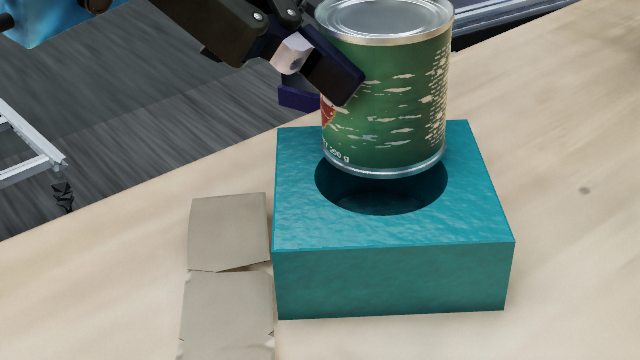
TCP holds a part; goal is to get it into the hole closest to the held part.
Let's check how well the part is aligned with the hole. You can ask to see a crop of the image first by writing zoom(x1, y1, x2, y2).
zoom(160, 0, 500, 340)
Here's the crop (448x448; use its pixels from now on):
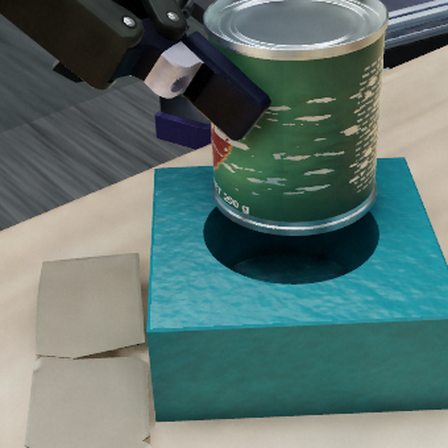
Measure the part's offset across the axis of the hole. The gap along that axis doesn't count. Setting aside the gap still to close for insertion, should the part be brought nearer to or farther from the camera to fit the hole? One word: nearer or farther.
nearer
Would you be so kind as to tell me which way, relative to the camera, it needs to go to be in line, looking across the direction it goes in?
Toward the camera
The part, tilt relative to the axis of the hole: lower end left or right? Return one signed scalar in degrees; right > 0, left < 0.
1
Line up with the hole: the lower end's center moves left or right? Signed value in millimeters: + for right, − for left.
-1
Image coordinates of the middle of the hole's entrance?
[290, 229]
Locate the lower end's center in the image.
[293, 190]
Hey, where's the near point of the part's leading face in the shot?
[292, 236]
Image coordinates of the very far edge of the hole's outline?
[291, 182]
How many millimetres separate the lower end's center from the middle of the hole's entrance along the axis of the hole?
2 mm
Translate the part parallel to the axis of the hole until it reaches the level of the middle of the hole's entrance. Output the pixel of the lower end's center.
[293, 194]
